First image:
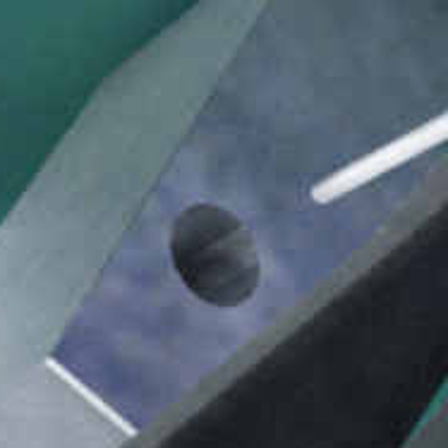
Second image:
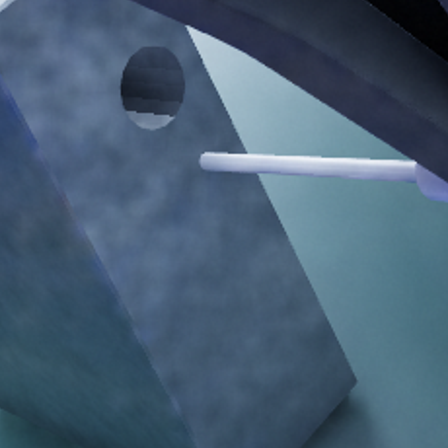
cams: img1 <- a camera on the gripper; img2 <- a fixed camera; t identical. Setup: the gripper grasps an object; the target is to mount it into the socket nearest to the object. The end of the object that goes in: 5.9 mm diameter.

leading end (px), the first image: (317, 194)
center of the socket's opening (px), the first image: (215, 254)
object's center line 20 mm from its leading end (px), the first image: (434, 130)
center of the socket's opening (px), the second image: (153, 87)
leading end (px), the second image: (204, 161)
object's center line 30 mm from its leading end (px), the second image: (385, 171)
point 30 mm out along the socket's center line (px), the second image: (328, 102)
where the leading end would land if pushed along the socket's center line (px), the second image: (159, 154)
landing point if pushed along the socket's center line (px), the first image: (270, 224)

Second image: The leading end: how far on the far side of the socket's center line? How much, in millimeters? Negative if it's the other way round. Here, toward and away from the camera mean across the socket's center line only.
3

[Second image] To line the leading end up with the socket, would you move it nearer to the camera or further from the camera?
nearer

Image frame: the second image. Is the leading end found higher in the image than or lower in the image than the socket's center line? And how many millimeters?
lower, 9 mm

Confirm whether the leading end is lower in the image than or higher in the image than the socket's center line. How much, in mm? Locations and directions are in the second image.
lower, 9 mm

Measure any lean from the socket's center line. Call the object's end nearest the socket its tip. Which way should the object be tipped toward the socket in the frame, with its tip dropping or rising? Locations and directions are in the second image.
rising

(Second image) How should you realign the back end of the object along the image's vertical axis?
Tilt it down

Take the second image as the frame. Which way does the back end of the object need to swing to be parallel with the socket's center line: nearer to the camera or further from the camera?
further

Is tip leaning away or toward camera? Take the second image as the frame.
away
